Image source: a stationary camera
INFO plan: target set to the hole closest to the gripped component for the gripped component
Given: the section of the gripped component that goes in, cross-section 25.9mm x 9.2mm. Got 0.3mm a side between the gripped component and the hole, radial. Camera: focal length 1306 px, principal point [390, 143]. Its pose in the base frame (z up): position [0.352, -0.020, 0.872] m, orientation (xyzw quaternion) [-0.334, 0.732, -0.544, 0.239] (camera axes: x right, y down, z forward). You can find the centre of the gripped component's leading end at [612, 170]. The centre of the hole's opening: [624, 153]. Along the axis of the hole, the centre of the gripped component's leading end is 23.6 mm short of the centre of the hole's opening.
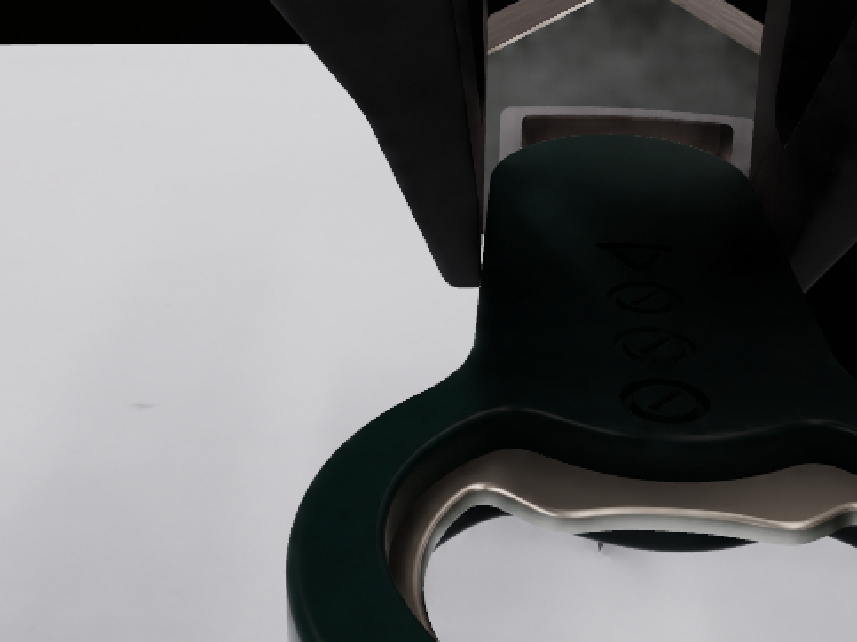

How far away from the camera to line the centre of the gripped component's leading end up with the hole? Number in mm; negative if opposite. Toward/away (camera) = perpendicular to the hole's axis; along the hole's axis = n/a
+5.4
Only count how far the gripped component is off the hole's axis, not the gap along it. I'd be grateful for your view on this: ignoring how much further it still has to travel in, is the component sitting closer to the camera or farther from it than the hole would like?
closer
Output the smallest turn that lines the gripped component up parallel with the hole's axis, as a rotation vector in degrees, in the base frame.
[2, 1, -2]
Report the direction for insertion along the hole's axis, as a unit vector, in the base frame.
[0.64, -0.77, 0.00]
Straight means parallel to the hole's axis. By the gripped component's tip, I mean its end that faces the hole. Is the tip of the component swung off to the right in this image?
No.
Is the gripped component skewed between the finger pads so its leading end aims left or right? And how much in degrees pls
1 degree right
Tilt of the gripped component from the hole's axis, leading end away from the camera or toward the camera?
toward
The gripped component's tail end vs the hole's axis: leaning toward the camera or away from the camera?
away
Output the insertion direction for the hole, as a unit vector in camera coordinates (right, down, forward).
[0.15, -0.29, 0.95]
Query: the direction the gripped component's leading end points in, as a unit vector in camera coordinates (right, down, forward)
[0.11, -0.32, 0.94]
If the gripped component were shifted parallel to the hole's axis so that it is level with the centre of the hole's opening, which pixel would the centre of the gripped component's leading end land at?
[609, 112]
